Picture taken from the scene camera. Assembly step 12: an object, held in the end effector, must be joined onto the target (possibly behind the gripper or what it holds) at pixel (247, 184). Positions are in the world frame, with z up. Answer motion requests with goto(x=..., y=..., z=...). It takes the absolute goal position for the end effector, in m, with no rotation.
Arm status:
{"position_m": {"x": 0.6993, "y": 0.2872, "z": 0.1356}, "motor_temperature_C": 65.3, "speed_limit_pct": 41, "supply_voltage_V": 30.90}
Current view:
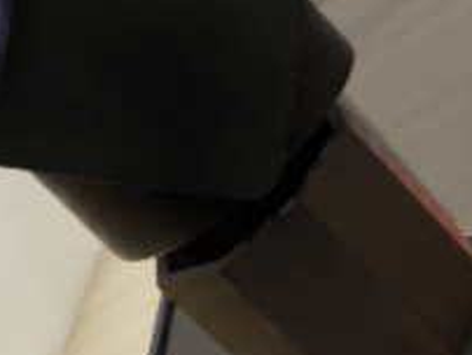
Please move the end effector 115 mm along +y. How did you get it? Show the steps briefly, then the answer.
Now at {"x": 0.6993, "y": 0.2872, "z": 0.1356}
Move by {"x": 0.0000, "y": 0.1150, "z": 0.0000}
x: 0.6993 + 0.0000 = 0.6993
y: 0.2872 + 0.1150 = 0.4022
z: 0.1356 + 0.0000 = 0.1356
Answer: goto(x=0.6993, y=0.4022, z=0.1356)
